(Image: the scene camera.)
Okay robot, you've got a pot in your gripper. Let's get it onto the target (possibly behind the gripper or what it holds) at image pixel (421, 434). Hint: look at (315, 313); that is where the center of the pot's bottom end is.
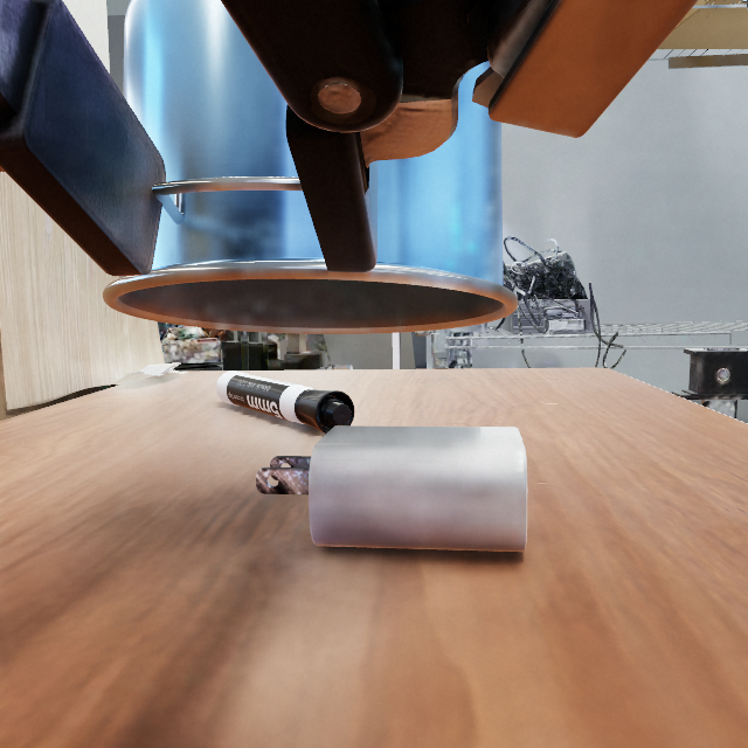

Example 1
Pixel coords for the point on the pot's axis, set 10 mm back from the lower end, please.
(315, 272)
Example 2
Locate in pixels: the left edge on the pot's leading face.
(112, 312)
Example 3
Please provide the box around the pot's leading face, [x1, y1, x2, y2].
[103, 277, 517, 334]
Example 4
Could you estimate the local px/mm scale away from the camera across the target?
0.8
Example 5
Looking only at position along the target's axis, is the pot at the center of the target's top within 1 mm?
no
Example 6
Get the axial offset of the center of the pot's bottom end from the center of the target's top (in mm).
29
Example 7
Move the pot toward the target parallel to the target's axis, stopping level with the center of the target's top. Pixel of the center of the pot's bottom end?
(318, 430)
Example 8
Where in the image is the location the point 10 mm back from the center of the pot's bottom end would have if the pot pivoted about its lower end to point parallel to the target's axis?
(314, 272)
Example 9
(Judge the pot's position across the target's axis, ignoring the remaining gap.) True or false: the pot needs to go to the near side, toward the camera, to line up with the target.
True
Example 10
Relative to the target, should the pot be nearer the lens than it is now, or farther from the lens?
Nearer
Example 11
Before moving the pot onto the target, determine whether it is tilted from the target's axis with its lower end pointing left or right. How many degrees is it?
1° left
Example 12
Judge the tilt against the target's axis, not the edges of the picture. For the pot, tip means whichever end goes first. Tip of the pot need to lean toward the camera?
No
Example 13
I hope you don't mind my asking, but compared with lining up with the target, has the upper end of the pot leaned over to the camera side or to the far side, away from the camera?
Far side
